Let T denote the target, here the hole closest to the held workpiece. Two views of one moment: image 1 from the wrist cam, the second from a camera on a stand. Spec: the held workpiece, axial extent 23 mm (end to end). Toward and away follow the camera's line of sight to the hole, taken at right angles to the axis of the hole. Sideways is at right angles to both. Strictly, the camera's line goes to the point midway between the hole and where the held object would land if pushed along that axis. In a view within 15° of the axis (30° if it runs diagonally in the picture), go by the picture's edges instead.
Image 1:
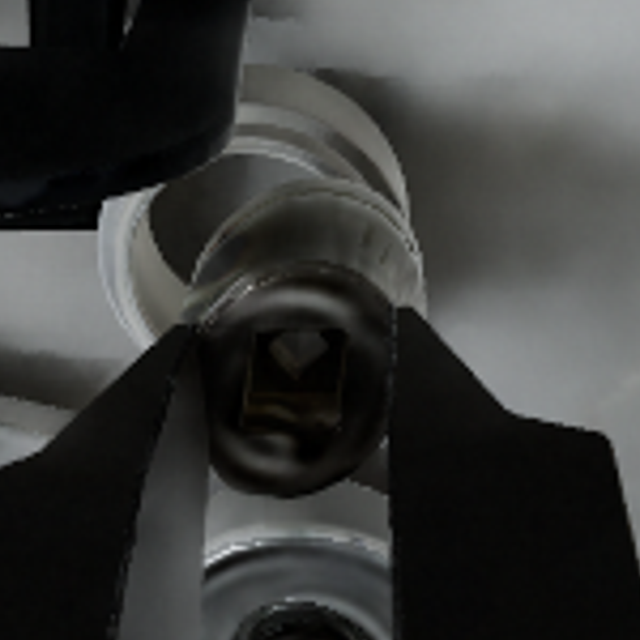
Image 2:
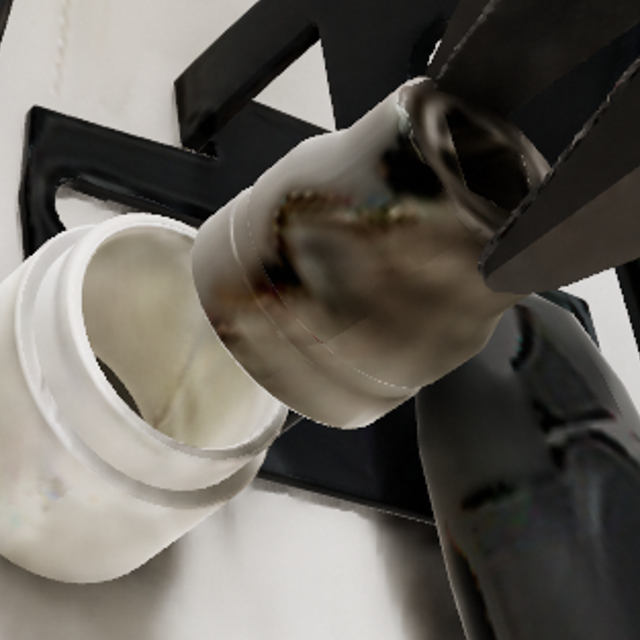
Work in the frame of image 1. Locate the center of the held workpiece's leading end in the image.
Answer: [306, 295]

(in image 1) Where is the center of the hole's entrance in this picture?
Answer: [254, 269]

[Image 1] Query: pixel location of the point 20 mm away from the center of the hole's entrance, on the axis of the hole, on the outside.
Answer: [244, 362]

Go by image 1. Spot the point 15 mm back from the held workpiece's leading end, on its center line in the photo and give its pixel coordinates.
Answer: [301, 363]

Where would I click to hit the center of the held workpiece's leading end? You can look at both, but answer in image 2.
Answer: [288, 322]

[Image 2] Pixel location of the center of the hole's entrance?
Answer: [185, 334]

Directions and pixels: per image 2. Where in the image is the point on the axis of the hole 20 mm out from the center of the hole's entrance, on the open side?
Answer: [333, 206]

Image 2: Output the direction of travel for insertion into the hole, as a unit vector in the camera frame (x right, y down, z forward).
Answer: [-0.61, 0.59, 0.53]

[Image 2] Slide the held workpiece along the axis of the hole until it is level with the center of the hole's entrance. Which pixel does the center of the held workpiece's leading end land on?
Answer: [210, 387]

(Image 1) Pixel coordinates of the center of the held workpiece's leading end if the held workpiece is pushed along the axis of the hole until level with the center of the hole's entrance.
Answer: [308, 249]

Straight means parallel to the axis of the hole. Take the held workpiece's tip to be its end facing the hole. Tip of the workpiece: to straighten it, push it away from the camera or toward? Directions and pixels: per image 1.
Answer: Toward

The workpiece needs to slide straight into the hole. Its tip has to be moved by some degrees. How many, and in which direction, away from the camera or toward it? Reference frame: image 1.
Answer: 2 degrees, toward the camera.

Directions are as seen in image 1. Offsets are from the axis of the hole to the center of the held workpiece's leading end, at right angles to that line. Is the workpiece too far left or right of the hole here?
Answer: right

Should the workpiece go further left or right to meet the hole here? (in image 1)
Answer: left

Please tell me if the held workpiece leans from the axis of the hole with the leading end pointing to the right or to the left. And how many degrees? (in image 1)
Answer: 1° right

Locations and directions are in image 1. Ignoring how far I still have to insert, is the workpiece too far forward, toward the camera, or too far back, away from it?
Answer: It's too far forward.
